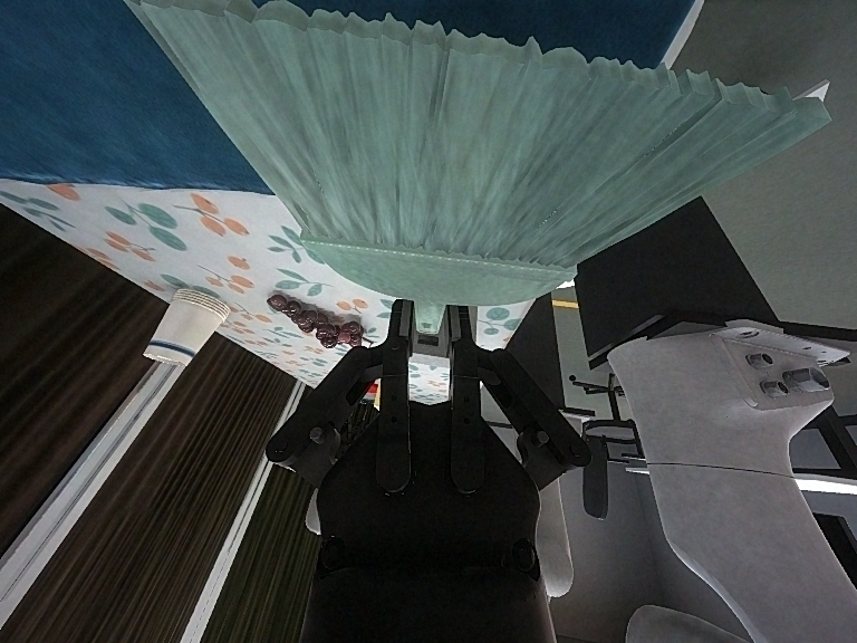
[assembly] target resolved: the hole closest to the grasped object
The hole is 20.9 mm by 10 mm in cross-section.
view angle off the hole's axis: 24°
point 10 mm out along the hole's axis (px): (428, 335)

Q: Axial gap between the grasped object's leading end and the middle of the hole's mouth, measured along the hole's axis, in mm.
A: Unclear at this size: probably 18 to 44 mm. A closer look would help.
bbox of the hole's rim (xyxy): [416, 333, 439, 346]

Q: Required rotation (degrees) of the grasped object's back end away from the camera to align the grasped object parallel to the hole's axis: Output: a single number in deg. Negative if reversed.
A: 11

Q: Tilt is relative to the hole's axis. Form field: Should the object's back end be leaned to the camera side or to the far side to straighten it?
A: The back end should be leaned 11° to the far side.
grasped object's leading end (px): (427, 329)
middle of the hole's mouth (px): (428, 340)
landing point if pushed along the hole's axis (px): (425, 341)
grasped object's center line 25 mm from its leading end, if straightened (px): (429, 315)

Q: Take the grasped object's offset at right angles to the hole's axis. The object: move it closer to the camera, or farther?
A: Farther

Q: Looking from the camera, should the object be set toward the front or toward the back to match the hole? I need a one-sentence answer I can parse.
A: It should be set toward the back.
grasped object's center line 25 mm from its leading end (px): (429, 321)
